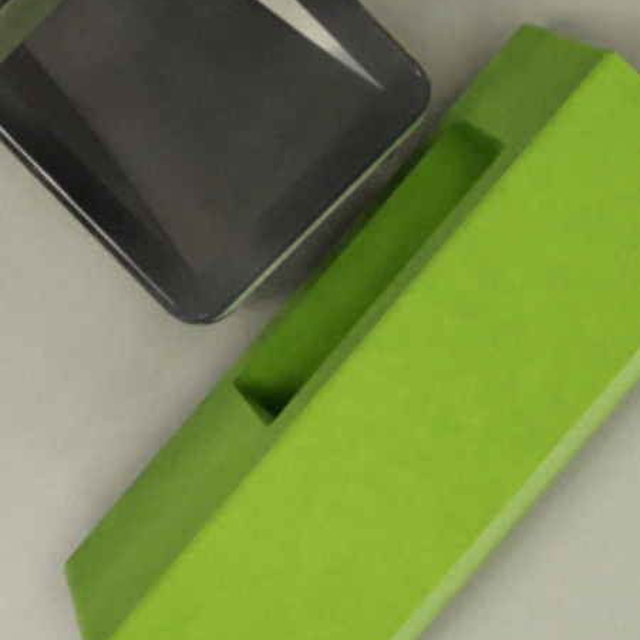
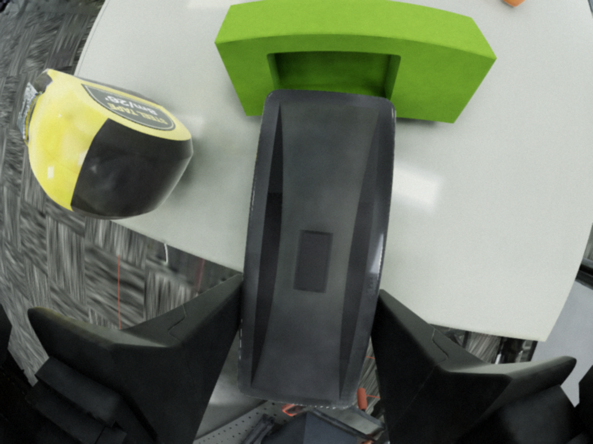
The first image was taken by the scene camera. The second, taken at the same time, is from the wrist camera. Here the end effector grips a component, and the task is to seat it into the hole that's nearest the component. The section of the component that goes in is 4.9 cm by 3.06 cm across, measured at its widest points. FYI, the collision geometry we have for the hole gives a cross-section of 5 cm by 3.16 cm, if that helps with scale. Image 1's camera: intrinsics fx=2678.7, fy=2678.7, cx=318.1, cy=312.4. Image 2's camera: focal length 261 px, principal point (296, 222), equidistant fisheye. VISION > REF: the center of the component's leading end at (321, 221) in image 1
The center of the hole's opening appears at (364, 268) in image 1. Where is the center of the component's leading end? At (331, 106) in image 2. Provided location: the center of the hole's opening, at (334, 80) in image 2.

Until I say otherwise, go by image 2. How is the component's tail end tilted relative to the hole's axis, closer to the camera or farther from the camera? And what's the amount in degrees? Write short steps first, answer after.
If it were straight, the component would be seen about 51° from end-on
It's seen about 65° from end-on
Its tail end leans 65 - 51 = 14° farther from the camera, so its leading end points closer to the camera
So: Farther, 14°
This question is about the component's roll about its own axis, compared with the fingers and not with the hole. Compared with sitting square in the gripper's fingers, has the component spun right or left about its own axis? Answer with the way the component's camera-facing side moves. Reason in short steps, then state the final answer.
Across its leading end, its midline runs from (278, 103) to (385, 113)
Square in the fingers, that would run from (277, 101) to (384, 114)
So it's rolled about 5° left
So: Left
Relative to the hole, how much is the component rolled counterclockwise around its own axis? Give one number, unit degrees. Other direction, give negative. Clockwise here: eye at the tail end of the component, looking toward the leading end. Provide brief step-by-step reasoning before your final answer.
Across its leading end, its midline runs from (278, 103) to (385, 113)
Matched to the hole, that would run from (278, 103) to (385, 113)
So it's rolled about 0°
So: 0
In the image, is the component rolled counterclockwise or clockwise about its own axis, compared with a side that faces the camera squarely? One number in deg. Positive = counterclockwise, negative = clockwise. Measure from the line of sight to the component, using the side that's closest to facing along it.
+1
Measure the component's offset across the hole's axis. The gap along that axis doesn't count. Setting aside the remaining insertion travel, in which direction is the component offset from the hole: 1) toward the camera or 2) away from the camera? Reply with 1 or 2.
2
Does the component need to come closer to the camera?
Yes.
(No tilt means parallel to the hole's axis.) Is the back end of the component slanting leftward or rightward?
It slants leftward.
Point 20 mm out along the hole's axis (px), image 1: (255, 176)
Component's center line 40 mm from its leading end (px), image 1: (121, 18)
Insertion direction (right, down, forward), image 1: [0.75, 0.62, 0.24]
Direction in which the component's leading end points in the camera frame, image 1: [0.70, 0.71, 0.00]
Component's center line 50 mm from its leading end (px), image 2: (319, 227)
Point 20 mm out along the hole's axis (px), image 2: (336, 118)
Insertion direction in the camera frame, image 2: [0.05, -0.97, 0.24]
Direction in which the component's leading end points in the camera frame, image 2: [0.11, -0.99, -0.02]
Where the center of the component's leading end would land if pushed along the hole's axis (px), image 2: (331, 94)
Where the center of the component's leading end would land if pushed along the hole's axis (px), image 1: (358, 252)
